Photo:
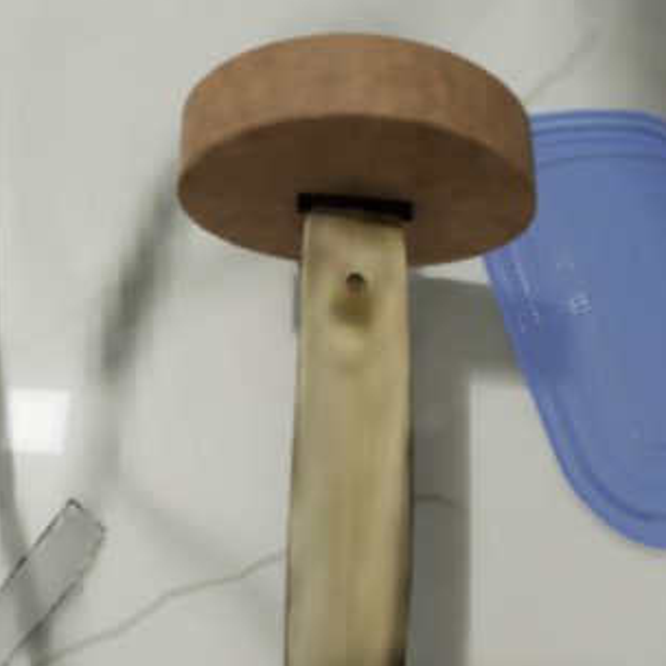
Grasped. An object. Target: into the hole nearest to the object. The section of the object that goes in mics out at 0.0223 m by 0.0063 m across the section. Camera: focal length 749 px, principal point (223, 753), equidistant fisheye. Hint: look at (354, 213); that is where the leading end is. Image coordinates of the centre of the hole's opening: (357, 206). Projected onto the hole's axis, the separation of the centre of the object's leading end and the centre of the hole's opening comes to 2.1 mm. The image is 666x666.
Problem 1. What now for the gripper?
Twist the object 5.2° counterclockwise, as seen from its rear end. Then guide it straight in.
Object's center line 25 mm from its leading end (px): (351, 310)
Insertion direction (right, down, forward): [0.04, -0.96, -0.26]
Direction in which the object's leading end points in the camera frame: [0.06, -0.97, -0.25]
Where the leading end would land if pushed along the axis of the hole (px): (354, 205)
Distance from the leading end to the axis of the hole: 0.7 mm
